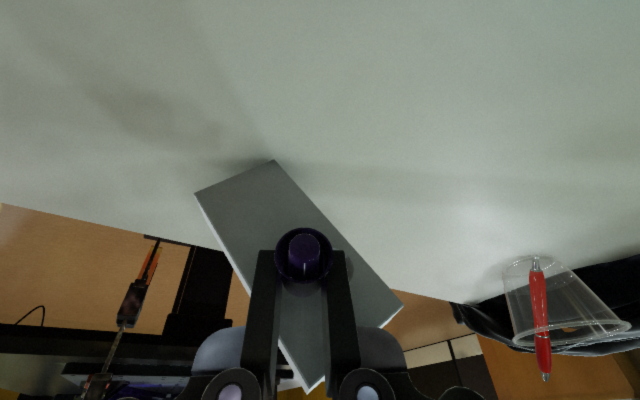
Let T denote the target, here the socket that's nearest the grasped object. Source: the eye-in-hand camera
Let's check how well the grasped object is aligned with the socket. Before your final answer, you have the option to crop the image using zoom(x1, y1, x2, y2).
zoom(210, 190, 420, 400)
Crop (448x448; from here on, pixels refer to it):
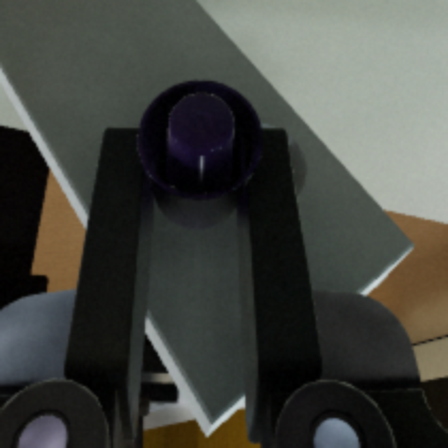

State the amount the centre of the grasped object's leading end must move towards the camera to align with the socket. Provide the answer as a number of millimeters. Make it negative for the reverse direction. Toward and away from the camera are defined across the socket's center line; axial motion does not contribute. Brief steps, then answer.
Leading end at (198, 183), socket at (258, 165)
Gap along the axis ≈ 24.6 mm
Pushed straight in, it lands at (195, 230)
Its miss has a component of 74.4 px nearer to the camera
Scale that way ≈ 4.32 px/mm
Offset = 74.4 / 4.32 = 17.2 mm
Final answer: -17.2

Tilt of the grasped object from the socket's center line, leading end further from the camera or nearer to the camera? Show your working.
If it were straight, the grasped object would be seen about 23° from end-on
It's seen about 17° from end-on
Its tail end leans 23 - 17 = 6° nearer to the camera, so its leading end points further from the camera
Final answer: further

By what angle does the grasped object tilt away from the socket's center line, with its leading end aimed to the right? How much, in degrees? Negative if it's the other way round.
-1

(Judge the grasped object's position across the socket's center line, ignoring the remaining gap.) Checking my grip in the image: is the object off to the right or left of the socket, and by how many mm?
Left, 11.7 mm

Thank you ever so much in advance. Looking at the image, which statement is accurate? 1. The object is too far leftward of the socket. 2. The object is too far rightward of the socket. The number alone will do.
1
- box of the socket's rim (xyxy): [211, 123, 306, 212]
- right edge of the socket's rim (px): (306, 173)
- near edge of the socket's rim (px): (253, 212)
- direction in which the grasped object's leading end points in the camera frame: [-0.07, 0.53, 0.84]
